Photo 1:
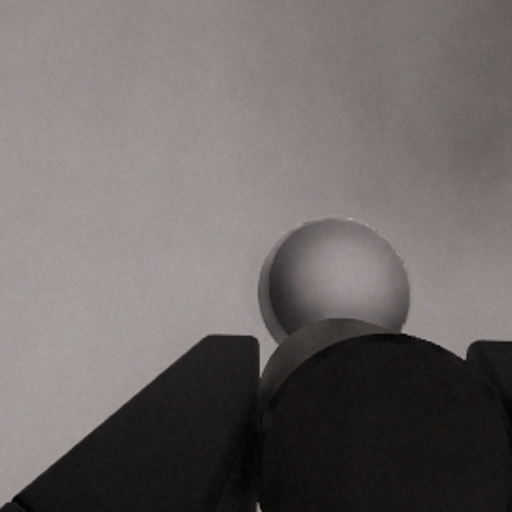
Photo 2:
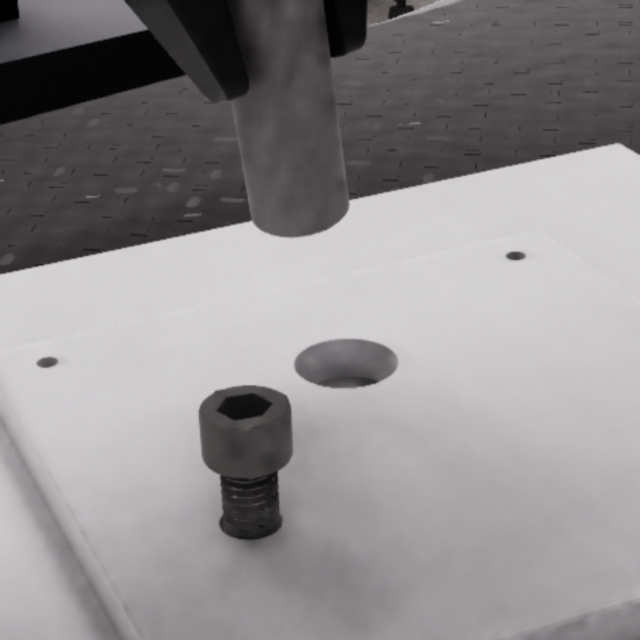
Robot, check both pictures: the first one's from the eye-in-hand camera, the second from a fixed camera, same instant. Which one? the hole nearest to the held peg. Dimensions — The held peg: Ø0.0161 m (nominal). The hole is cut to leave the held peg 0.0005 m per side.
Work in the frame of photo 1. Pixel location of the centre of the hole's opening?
(333, 293)

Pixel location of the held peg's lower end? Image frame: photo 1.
(341, 402)

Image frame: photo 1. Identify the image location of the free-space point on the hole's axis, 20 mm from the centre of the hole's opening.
(312, 314)

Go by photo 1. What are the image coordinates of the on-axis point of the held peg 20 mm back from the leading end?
(355, 422)

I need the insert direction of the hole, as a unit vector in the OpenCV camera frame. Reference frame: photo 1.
[0.17, 0.01, 0.99]

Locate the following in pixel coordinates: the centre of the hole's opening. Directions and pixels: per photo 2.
(346, 362)

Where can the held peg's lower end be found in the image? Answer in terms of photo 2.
(300, 211)

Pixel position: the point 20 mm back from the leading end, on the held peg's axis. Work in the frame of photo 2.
(284, 104)

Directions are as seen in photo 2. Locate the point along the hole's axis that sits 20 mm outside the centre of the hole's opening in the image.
(342, 253)

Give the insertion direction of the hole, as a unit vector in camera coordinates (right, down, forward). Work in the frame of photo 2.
[0.08, 0.87, 0.48]

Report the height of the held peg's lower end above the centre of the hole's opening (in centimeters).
2.53

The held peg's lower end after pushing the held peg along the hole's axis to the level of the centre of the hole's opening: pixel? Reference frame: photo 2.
(306, 349)

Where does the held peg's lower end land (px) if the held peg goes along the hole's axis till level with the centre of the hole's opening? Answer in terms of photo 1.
(363, 362)

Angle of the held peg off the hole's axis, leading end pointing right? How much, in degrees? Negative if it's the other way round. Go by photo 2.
5.2

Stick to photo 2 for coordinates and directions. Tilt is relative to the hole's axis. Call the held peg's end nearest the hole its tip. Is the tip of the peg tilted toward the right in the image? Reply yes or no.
yes

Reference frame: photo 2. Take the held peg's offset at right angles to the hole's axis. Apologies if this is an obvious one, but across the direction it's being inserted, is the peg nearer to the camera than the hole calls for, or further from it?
further

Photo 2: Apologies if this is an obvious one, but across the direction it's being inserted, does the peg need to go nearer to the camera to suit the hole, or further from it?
nearer

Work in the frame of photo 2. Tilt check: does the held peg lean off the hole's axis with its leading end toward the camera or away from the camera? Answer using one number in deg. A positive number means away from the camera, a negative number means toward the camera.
9.4

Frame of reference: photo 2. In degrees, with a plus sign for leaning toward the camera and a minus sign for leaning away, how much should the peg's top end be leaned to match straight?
-9.4°

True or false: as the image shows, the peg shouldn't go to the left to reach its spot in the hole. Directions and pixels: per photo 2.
True

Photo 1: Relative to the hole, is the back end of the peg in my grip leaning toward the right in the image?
Yes

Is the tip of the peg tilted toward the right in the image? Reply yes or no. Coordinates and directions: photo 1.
no
